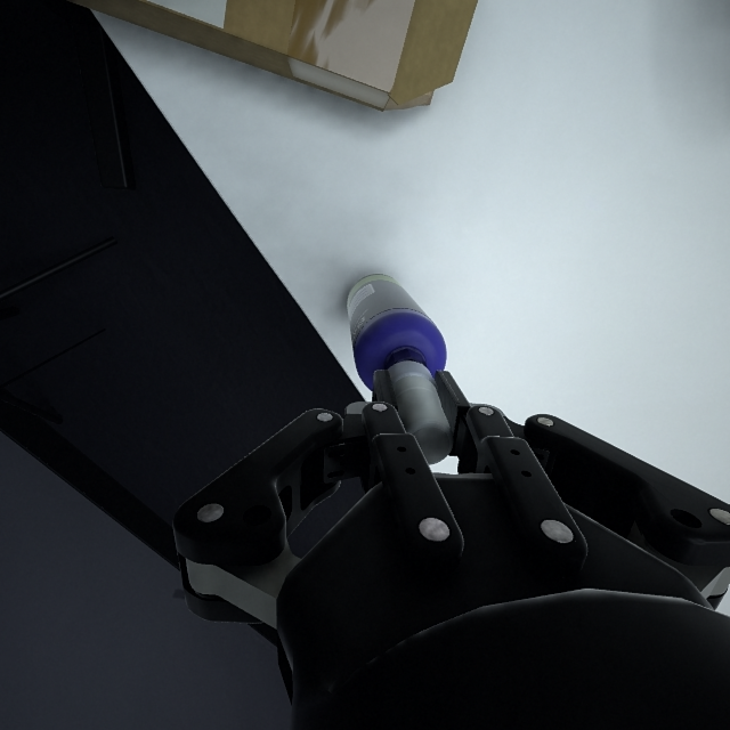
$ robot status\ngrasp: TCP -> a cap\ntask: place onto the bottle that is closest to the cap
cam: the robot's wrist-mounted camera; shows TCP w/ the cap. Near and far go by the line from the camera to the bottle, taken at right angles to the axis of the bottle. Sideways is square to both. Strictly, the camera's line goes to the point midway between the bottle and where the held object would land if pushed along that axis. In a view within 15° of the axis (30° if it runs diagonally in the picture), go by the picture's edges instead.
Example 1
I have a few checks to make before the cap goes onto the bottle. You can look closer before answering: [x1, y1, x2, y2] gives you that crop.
[350, 310, 520, 480]
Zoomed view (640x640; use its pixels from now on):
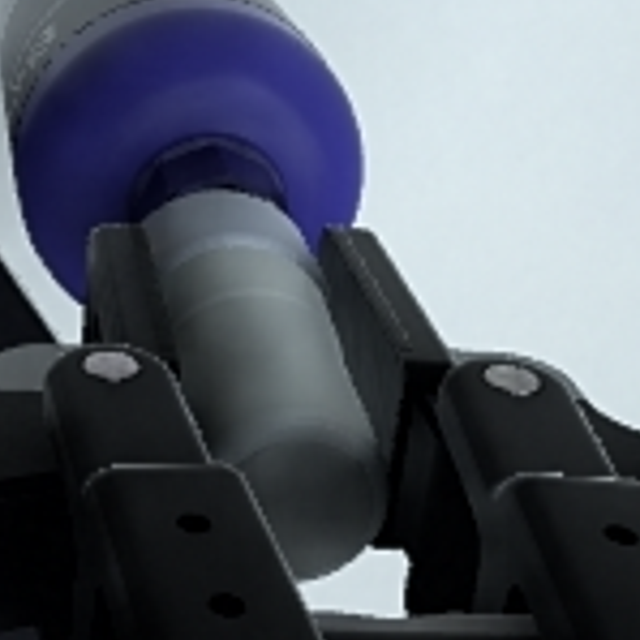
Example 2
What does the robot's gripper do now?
Shift the cap 3 mm to the right and 4 mm toward the viewer. Then push it straight on.
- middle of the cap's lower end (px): (212, 281)
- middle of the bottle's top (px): (221, 245)
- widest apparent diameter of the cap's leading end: 198 px
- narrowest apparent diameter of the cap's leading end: 177 px
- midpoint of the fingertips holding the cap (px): (223, 297)
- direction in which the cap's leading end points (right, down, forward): [-0.05, -0.37, 0.93]
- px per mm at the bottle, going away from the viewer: 7.1
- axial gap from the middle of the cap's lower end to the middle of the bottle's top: 1 mm
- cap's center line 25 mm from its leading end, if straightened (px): (252, 377)
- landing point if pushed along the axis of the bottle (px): (211, 278)
